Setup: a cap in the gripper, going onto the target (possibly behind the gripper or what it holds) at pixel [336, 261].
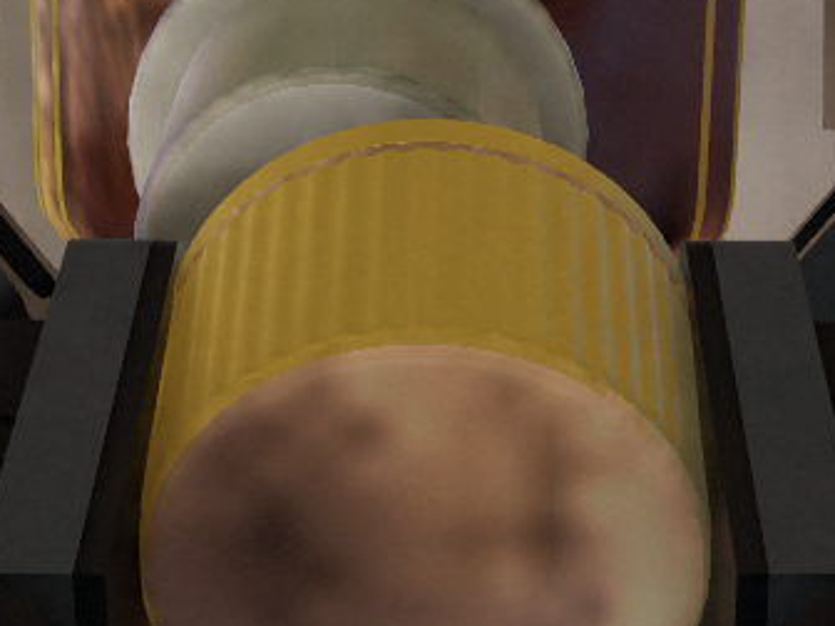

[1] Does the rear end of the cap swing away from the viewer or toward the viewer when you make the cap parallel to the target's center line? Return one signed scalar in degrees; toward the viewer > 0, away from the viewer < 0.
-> 9.8

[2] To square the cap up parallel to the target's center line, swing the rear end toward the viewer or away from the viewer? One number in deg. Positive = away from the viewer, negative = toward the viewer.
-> -9.8

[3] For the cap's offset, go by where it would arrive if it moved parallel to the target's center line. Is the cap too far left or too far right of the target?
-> right

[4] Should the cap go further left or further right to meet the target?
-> left

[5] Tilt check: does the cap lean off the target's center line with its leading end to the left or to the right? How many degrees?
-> left, 2.7 degrees

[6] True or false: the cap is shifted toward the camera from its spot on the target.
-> False
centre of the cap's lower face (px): [430, 343]
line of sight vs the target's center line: 23.6 degrees
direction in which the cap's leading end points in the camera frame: [0.00, -0.47, 0.88]
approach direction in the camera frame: [0.02, -0.31, 0.95]
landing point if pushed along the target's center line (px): [433, 308]
